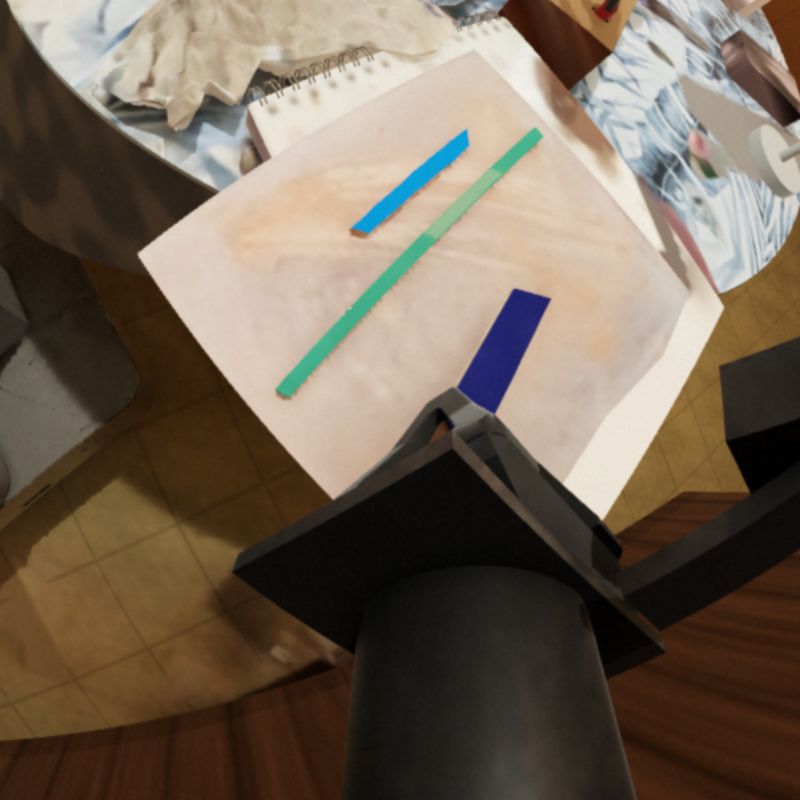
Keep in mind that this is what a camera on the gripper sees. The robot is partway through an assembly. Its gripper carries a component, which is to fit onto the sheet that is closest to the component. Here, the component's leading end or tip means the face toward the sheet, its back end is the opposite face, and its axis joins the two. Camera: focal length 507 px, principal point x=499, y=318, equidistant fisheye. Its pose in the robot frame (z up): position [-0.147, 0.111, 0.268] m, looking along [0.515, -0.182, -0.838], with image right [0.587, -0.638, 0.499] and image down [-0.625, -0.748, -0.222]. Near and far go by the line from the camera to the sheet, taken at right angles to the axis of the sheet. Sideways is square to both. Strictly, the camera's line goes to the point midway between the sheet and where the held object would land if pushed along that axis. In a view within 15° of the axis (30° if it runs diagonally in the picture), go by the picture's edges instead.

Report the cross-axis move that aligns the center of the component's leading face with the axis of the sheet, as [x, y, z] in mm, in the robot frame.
[37.3, 23.0, 0.0]
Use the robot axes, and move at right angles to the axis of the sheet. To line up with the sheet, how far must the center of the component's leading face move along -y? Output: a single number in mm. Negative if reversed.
-23.0
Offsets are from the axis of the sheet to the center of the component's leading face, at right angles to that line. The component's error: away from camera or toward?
Toward the camera.
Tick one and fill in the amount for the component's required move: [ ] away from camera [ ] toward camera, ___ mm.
Away from camera, 28.4 mm
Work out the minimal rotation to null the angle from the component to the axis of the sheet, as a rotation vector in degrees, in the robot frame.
[-7, -17, 0]
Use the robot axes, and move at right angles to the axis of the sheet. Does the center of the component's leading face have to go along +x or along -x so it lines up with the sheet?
+x
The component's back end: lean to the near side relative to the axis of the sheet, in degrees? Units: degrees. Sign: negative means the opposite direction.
-18.9
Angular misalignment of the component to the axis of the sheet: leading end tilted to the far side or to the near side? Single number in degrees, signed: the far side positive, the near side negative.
-18.9
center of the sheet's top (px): x=482, y=283
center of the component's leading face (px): x=499, y=350
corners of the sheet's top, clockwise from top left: x=123, y=263, x=489, y=42, x=693, y=300, x=474, y=626
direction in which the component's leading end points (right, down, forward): [-0.73, 0.30, 0.61]
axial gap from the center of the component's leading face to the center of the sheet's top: 32.6 mm
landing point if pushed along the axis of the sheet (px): x=467, y=361
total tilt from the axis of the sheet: 19.0 degrees
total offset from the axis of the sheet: 43.8 mm
